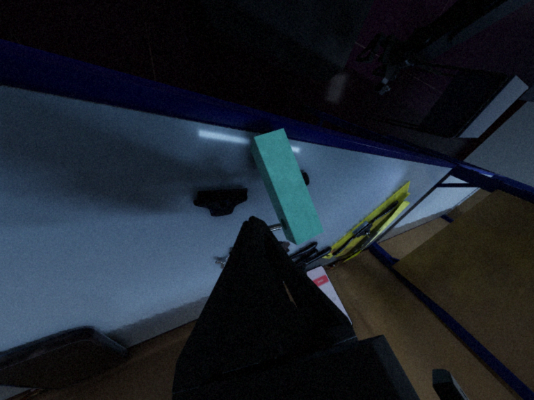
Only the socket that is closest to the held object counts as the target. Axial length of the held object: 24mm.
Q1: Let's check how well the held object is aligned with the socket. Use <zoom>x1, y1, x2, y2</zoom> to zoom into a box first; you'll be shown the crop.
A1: <zoom>240, 160, 340, 260</zoom>
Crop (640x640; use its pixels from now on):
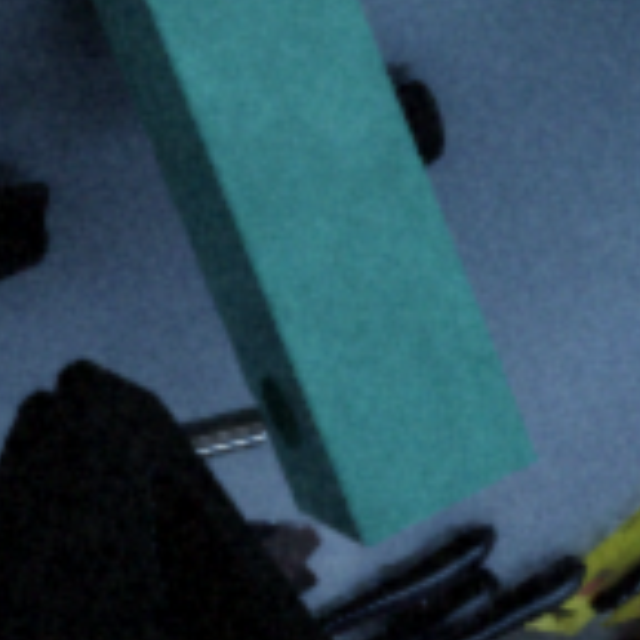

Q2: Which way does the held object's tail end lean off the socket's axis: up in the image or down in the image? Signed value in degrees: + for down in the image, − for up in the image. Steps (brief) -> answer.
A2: Leading end at [262, 424]
10 mm back along its center line: [185, 442]
If it were straight, that would be at [191, 458]
The difference has a component of 16.6 px up in the image
At about 8.26 px/mm, that's 16.6 / 8.26 = 2.0 mm
Its tail end leans asin(2.0 / 10) = 12° that way, so its leading end points down in the image
Answer: -12

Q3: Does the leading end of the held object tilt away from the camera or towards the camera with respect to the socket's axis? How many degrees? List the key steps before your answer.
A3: If it were straight, the held object would be seen about 75° from end-on
It's seen about 76° from end-on
Its tail end leans 76 - 75 = 1° away from the camera, so its leading end points towards the camera
Answer: Towards, 1 degree

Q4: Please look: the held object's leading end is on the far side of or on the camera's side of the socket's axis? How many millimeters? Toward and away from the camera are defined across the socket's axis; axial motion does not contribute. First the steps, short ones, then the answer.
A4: Leading end at [262, 424], socket at [279, 412]
Gap along the axis ≈ 2.1 mm
Pushed straight in, it lands at [277, 417]
Its miss has a component of 4.6 px away from the camera
Scale that way ≈ 2.19 px/mm
Offset = 4.6 / 2.19 = 2.1 mm
Answer: Far side, 2.1 mm
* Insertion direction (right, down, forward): [0.90, -0.37, 0.24]
